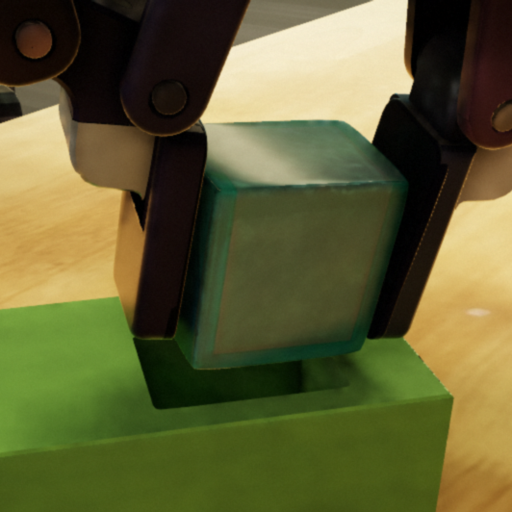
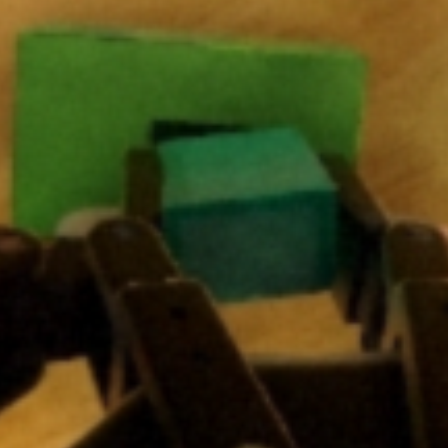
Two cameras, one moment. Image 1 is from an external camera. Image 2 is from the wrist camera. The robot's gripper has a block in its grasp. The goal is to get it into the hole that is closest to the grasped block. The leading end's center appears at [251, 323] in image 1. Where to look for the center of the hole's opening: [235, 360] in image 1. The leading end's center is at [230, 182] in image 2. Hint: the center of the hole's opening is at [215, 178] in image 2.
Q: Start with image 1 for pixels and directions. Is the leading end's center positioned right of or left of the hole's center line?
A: right
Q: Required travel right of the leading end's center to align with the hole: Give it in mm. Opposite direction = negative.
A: -3
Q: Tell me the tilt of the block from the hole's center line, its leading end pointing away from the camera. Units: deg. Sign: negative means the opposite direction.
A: 7
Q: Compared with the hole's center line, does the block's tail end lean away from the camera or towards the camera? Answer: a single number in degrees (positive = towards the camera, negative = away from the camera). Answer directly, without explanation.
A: 7
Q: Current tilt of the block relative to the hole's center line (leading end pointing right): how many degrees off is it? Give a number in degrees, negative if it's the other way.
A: -9
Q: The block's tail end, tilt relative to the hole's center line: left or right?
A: right
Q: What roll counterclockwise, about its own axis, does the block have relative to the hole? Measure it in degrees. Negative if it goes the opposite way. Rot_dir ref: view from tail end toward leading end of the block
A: 9
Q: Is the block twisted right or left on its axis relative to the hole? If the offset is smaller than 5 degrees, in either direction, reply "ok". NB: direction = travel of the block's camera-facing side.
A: right
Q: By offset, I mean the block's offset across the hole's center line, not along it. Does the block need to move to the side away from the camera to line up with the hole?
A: No
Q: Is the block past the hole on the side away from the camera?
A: Yes
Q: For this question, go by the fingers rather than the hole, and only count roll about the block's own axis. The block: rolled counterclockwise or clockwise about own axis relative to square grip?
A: counterclockwise
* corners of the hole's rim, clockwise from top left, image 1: [131, 336], [304, 316], [352, 386], [155, 411]
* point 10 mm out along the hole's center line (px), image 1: [236, 312]
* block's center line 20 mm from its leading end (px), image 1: [272, 227]
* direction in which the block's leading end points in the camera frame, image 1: [-0.12, 0.78, 0.62]
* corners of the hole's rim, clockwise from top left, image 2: [146, 118], [294, 130], [282, 236], [139, 224]
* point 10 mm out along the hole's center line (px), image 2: [215, 190]
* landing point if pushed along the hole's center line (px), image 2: [229, 174]
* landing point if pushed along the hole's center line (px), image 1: [251, 354]
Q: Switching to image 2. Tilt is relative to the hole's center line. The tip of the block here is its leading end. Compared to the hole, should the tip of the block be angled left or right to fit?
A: Right.
